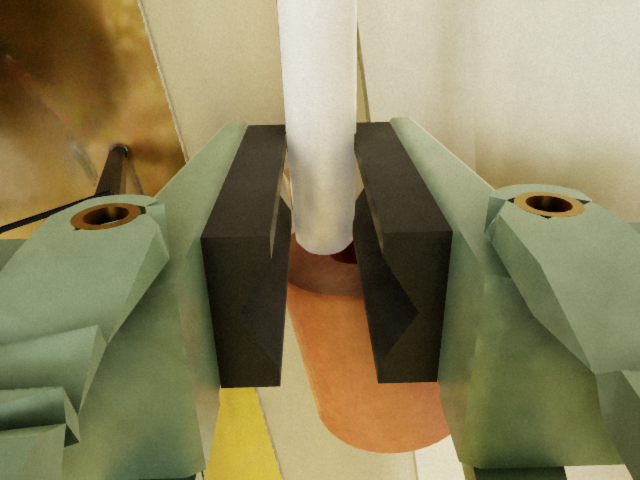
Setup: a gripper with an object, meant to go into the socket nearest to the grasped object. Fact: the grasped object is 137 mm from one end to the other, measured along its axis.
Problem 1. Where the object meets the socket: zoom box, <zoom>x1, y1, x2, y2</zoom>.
<zoom>200, 90, 490, 380</zoom>
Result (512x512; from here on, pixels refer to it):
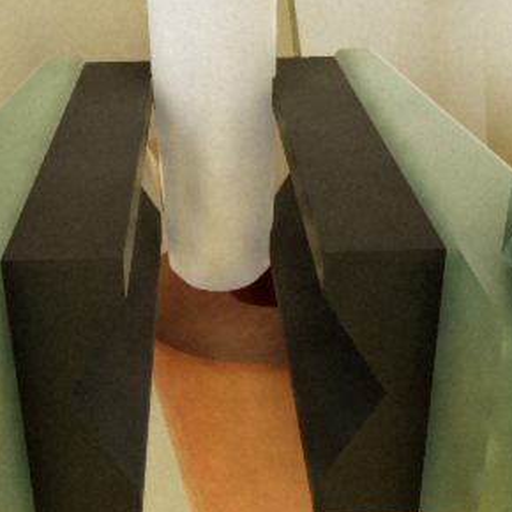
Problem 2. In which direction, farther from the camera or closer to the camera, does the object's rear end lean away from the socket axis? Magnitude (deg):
closer, 5°
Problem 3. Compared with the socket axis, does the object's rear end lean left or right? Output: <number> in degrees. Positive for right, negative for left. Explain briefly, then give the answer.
Leading end at (221, 267)
20 mm back along its center line: (215, 110)
If it were straight, that would be at (184, 108)
The difference has a component of 30.5 px right
At about 9.32 px/mm, that's 30.5 / 9.32 = 3.3 mm
Its rear end leans asin(3.3 / 20) = 9° that way, so its leading end points left
Final answer: 9
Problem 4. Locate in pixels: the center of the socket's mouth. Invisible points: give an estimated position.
(293, 267)
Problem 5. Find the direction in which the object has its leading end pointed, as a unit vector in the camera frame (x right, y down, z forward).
[0.04, 0.84, 0.54]
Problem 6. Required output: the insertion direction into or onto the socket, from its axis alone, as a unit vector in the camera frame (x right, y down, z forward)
[0.20, 0.87, 0.46]
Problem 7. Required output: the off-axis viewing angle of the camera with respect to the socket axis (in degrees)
61°
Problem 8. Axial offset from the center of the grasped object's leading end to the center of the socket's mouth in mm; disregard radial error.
2.0 mm
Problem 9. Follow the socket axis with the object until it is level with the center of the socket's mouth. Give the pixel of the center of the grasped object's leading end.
(224, 282)
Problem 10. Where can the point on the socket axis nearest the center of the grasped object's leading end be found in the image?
(290, 253)
